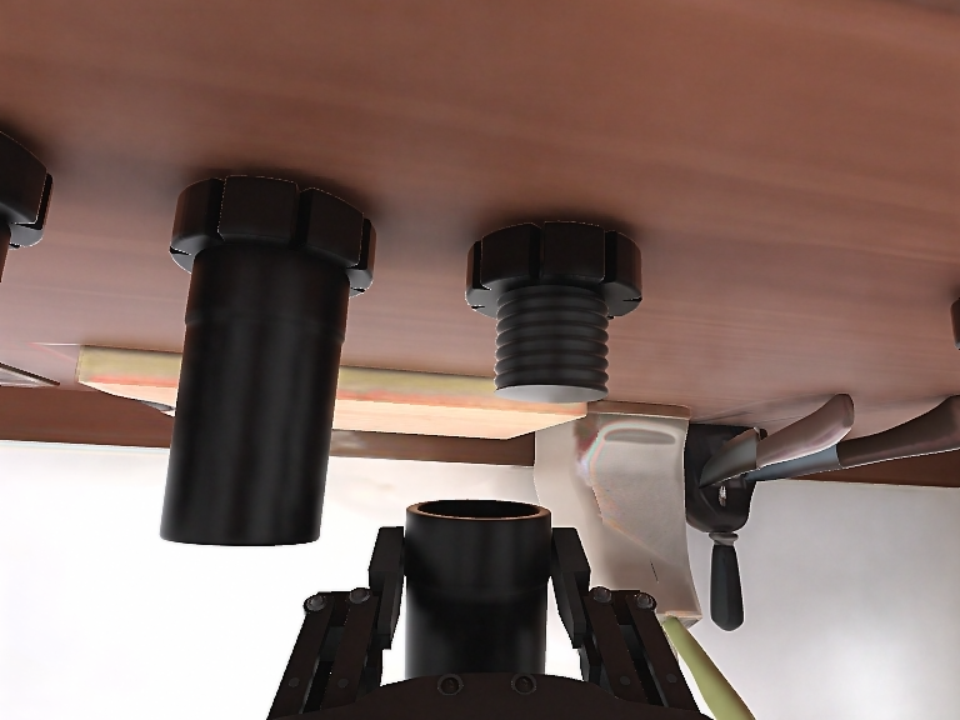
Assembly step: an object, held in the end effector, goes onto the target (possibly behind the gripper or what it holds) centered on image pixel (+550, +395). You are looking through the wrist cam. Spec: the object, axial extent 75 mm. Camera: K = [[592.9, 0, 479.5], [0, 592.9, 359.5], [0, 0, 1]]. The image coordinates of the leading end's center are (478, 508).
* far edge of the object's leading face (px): (482, 499)
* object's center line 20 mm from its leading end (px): (477, 577)
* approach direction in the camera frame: [0.04, -0.98, 0.21]
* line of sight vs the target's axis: 80.9°
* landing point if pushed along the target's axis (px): (483, 392)
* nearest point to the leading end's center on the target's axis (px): (548, 511)
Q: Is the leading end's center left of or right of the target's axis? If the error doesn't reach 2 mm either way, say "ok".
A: left
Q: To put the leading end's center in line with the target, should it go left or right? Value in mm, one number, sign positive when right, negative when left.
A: 20.7
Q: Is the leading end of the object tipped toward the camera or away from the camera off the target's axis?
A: toward
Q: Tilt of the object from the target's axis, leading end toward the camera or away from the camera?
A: toward
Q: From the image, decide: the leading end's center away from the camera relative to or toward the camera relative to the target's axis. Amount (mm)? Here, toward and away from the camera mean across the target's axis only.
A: Can't tell exactly from this view: somewhere between 8.0 mm toward and 2.0 mm away. A closer look or another angle would help.
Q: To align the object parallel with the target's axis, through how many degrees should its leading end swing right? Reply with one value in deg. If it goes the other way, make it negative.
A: 0.7
